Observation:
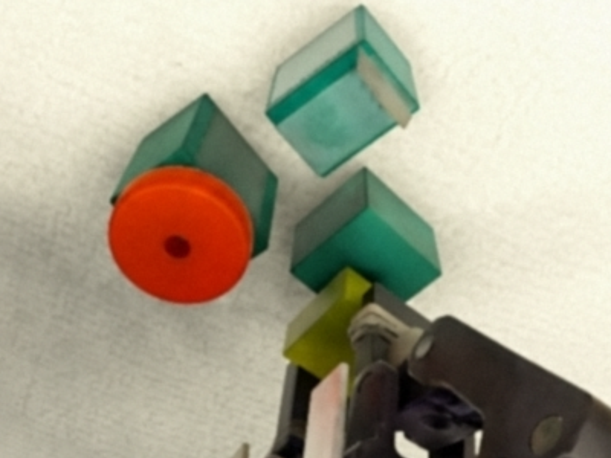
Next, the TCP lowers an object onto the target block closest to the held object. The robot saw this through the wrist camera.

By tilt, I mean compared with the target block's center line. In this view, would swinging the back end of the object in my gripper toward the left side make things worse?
Yes

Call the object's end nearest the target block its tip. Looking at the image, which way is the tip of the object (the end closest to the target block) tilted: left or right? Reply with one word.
right

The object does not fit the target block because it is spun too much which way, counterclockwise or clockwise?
counterclockwise

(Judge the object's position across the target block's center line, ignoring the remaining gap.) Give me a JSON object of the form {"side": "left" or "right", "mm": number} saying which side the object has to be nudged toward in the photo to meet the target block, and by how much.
{"side": "right", "mm": 3.3}

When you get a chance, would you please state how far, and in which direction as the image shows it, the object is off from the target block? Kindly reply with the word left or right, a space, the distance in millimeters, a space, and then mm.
left 3.3 mm

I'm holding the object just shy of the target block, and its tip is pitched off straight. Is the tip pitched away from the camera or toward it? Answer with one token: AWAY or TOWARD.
AWAY

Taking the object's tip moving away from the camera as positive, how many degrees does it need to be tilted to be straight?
-4°

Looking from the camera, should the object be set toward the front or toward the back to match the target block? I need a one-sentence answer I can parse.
It should be set toward the front.

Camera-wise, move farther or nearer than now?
Nearer
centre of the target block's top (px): [366, 274]
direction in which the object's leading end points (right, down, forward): [-0.08, -0.35, 0.93]
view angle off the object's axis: 35°
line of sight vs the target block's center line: 35°

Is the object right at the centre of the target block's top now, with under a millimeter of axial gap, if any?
no
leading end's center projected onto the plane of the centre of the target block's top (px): [356, 306]
